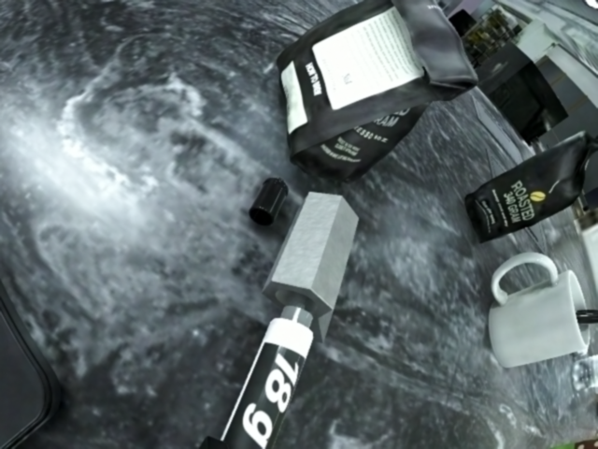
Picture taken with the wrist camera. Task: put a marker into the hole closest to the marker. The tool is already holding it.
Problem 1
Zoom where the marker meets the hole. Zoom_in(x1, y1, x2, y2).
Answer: zoom_in(240, 249, 440, 449)
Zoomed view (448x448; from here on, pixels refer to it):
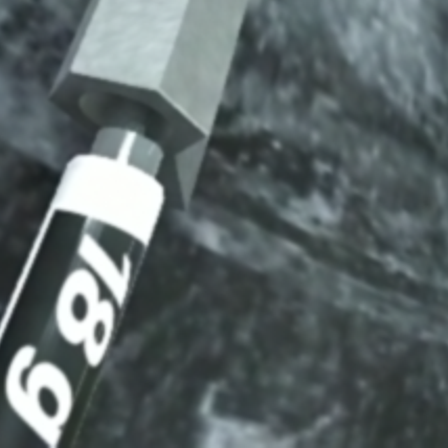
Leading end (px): (137, 122)
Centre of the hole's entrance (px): (125, 117)
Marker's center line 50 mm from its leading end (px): (35, 386)
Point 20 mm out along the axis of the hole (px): (89, 214)
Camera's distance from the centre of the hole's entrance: 13.0 cm
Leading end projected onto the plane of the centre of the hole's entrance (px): (141, 113)
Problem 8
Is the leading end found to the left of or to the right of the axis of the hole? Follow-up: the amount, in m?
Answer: Right, 0.0025 m
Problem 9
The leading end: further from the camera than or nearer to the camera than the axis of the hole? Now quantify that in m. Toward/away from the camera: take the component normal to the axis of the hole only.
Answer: Nearer, 0.0042 m
